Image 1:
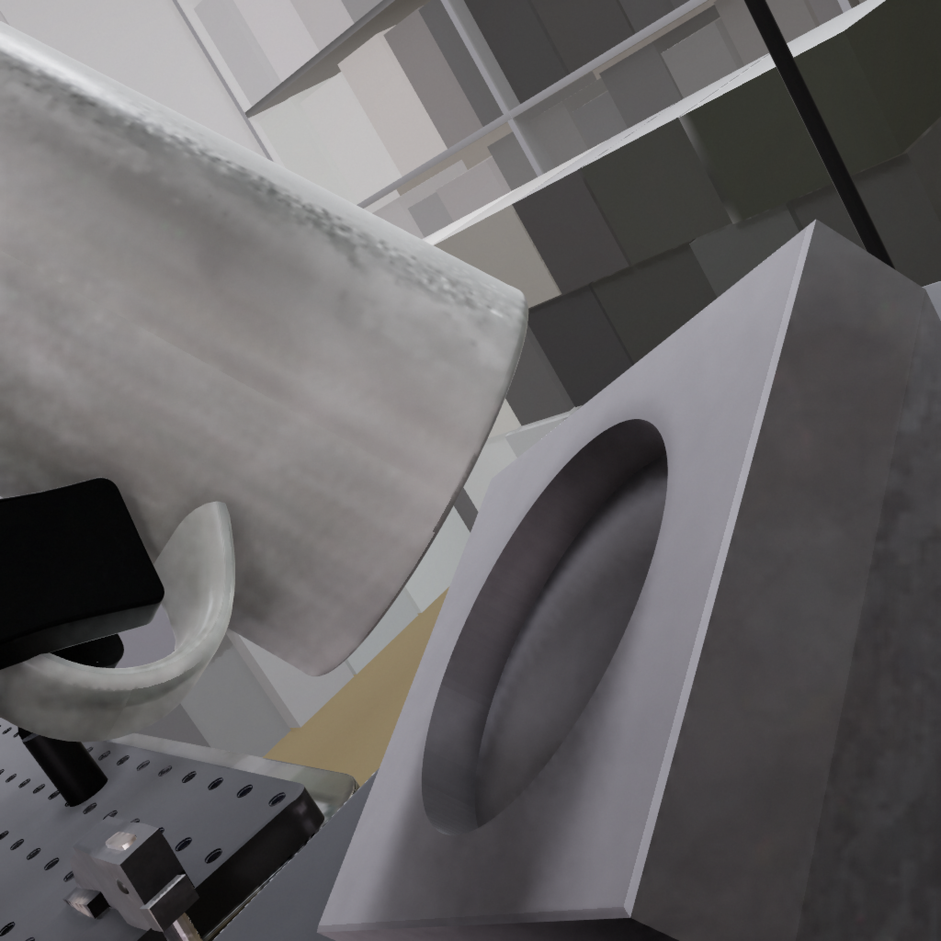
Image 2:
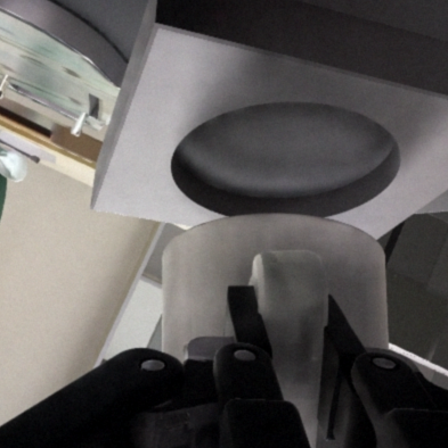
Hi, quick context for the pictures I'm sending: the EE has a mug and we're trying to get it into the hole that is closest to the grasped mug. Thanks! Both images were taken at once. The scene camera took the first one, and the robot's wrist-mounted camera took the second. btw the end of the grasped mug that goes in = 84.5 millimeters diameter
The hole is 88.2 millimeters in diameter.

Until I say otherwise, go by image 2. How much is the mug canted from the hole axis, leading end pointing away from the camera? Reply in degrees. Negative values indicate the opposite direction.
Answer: -0.7
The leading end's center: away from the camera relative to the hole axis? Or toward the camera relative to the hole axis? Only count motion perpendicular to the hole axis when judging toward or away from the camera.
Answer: away
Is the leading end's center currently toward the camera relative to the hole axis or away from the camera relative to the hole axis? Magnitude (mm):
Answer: 13.1 mm away
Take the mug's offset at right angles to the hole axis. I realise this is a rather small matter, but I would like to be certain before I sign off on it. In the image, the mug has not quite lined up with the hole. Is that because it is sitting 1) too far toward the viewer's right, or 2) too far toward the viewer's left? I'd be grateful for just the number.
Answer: 2
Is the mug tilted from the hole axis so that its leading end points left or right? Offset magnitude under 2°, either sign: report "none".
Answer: none
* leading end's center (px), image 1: [416, 482]
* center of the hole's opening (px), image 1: [534, 617]
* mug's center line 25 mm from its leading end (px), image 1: [303, 420]
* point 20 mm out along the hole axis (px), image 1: [446, 571]
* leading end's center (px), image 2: [270, 260]
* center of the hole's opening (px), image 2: [282, 172]
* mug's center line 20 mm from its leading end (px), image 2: [271, 310]
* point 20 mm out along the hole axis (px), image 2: [283, 217]
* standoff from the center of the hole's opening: 32.1 mm
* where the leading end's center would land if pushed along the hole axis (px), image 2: [269, 188]
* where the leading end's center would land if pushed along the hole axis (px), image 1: [554, 556]
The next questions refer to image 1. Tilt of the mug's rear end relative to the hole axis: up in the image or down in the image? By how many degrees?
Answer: 0.5° up
